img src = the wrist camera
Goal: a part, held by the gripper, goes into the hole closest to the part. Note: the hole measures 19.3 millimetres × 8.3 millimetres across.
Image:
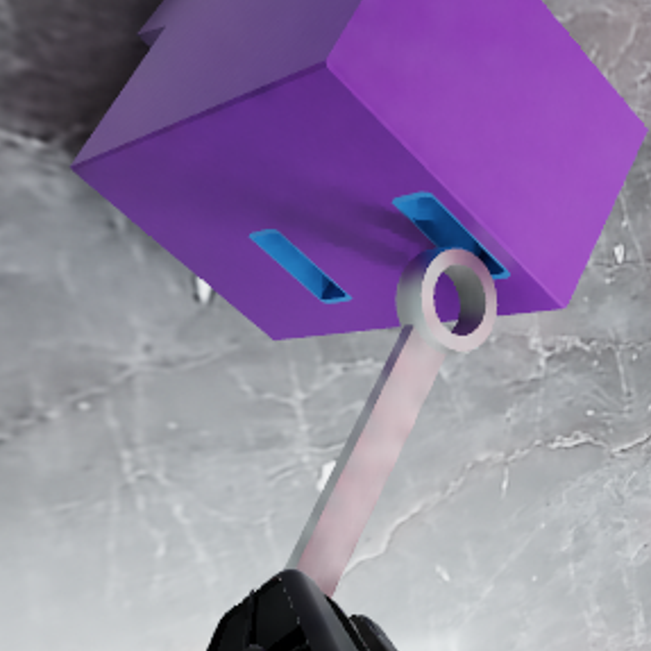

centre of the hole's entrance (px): (451, 238)
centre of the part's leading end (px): (467, 258)
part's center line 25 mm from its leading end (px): (405, 389)
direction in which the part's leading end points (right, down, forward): [0.43, -0.83, 0.37]
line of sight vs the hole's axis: 60 degrees
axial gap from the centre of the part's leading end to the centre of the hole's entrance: 0.7 mm
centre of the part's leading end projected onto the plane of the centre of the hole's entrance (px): (469, 255)
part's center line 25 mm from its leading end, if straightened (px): (402, 388)

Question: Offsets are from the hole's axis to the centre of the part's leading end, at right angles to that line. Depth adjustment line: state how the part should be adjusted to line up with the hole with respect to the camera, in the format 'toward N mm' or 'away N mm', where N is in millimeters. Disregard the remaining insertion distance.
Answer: toward 2.2 mm

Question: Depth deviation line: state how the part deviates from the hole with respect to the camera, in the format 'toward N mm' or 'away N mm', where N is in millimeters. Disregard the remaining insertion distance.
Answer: away 2.2 mm
